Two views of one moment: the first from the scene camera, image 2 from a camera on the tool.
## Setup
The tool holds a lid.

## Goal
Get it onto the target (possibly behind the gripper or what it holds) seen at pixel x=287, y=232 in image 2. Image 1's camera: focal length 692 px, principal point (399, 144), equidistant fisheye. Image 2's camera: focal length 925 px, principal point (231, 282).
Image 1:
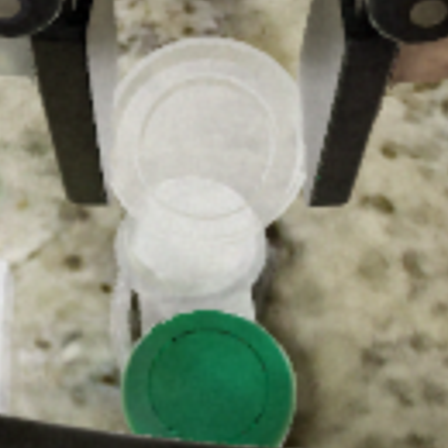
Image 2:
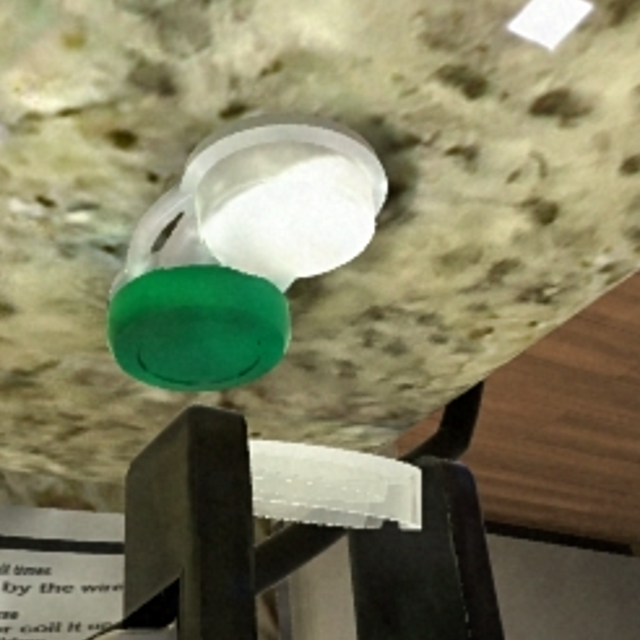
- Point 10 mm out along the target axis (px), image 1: (190, 202)
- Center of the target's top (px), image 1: (190, 228)
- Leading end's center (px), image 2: (303, 459)
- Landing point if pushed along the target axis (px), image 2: (283, 254)
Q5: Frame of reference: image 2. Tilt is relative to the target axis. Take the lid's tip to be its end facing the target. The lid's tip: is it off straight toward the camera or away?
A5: Toward, by 17°.
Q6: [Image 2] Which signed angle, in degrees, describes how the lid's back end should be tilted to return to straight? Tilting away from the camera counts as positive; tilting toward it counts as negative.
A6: -17°
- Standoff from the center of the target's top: 35 mm
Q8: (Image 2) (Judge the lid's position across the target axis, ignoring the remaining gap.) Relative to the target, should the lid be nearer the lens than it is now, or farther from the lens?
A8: Nearer
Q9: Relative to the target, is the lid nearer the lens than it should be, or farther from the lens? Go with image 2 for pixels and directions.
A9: Farther
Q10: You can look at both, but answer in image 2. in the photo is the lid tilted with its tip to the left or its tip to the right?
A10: right
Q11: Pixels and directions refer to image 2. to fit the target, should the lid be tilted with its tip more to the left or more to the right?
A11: left
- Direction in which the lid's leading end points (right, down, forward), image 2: [0.13, -0.95, 0.29]
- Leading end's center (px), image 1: (206, 148)
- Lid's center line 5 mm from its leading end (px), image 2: (299, 496)
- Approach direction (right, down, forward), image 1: [-0.25, 0.59, 0.77]
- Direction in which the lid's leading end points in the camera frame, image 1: [-0.29, 0.26, 0.92]
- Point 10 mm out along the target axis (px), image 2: (292, 286)
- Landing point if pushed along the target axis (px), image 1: (203, 250)
